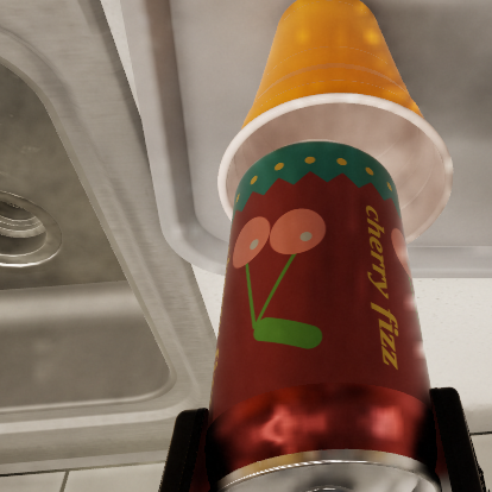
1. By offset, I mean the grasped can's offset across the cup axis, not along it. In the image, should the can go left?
No
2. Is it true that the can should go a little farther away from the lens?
Yes
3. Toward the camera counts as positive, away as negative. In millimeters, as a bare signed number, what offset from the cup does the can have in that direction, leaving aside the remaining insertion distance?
13
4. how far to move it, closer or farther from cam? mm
farther, 13 mm
